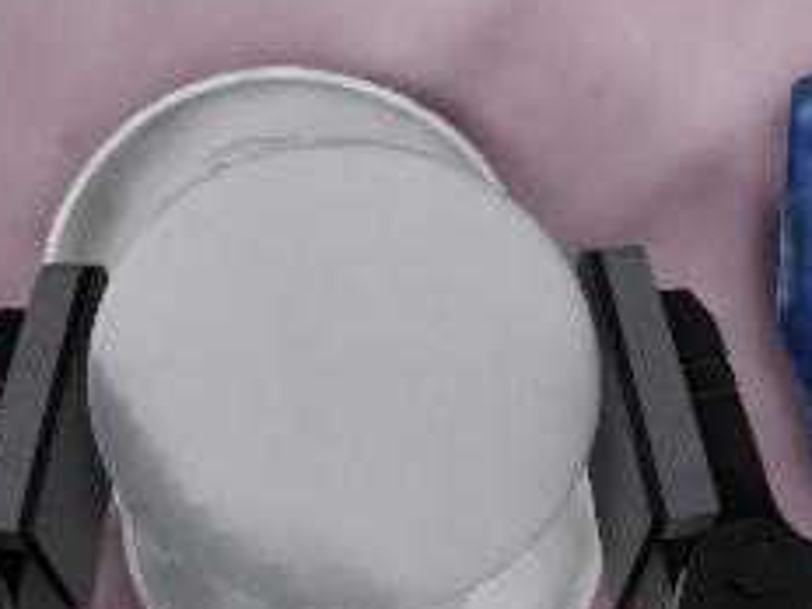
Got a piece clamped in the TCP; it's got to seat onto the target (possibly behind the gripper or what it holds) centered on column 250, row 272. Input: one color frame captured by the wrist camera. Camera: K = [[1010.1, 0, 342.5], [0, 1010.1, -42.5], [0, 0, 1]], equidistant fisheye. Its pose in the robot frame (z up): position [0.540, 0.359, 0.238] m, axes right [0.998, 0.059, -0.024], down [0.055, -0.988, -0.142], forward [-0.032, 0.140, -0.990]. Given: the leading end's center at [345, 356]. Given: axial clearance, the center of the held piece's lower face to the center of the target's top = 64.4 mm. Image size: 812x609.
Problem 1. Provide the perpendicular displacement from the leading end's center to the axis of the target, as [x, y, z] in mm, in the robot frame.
[-19.1, -1.6, 0.0]
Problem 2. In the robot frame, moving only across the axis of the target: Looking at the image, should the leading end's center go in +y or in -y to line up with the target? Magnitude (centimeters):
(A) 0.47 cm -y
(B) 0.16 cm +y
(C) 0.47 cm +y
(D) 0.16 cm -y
D
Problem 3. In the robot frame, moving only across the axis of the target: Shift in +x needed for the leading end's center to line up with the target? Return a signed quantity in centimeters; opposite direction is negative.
-1.91
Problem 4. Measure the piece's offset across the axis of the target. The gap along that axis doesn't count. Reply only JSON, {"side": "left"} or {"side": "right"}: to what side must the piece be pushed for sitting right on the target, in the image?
{"side": "left"}
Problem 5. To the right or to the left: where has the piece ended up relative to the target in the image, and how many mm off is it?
To the right, 19.2 mm
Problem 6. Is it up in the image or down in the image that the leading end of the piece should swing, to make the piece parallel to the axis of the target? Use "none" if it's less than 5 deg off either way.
none
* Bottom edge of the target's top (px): [251, 389]
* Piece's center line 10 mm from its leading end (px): [344, 378]
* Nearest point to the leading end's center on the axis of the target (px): [191, 356]
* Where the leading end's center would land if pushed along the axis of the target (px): [353, 271]
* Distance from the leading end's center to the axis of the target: 1.92 cm
